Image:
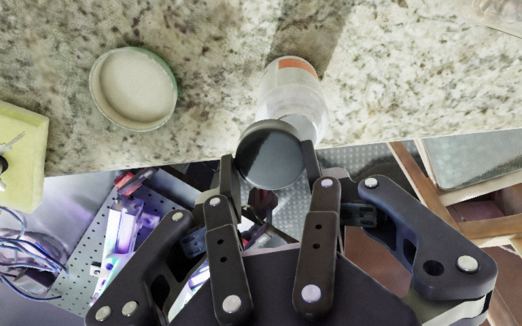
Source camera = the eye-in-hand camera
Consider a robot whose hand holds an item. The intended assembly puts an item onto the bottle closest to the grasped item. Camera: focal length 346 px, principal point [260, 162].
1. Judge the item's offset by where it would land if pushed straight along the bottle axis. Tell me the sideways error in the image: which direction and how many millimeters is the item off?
Left, 13.7 mm
